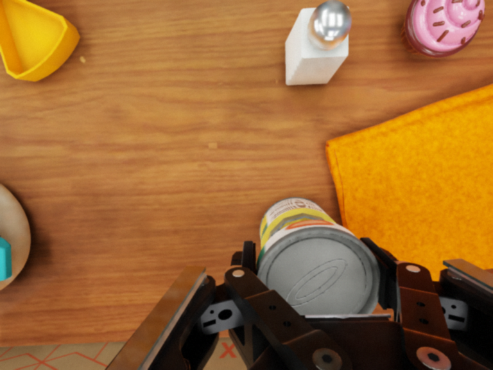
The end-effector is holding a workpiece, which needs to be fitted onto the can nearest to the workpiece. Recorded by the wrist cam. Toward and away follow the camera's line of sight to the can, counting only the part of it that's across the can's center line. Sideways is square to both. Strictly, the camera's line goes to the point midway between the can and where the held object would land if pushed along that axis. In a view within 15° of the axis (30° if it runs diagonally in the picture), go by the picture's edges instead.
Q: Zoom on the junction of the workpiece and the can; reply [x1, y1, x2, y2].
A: [180, 140, 410, 370]
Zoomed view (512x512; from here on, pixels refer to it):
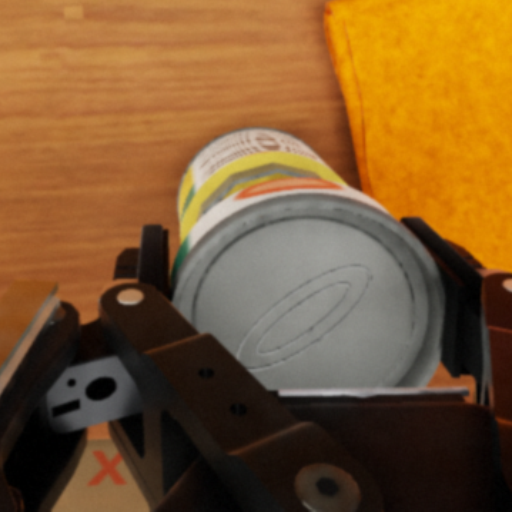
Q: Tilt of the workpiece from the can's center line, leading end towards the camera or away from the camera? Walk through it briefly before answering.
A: If it were straight, the workpiece would be seen about 28° from end-on
It's seen about 33° from end-on
Its tail end leans 33 - 28 = 5° away from the camera, so its leading end points towards the camera
Answer: Towards
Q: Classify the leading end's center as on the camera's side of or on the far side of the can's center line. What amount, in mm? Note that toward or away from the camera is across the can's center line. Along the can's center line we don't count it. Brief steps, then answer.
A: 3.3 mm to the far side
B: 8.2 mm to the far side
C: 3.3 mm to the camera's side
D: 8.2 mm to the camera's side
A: Leading end at (293, 296), can at (277, 252)
Gap along the axis ≈ 44.7 mm
Pushed straight on, it lands at (265, 231)
Its miss has a component of 24.2 px towards the camera
Scale that way ≈ 2.96 px/mm
Offset = 24.2 / 2.96 = 8.2 mm
Answer: D
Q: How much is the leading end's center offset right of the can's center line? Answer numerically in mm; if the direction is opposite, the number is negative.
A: -1.0
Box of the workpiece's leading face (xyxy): [168, 177, 420, 404]
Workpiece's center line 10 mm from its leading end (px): (302, 319)
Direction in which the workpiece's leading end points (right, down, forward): [0.03, -0.22, 0.97]
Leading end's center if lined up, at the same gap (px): (309, 323)
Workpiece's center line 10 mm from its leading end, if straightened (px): (302, 316)
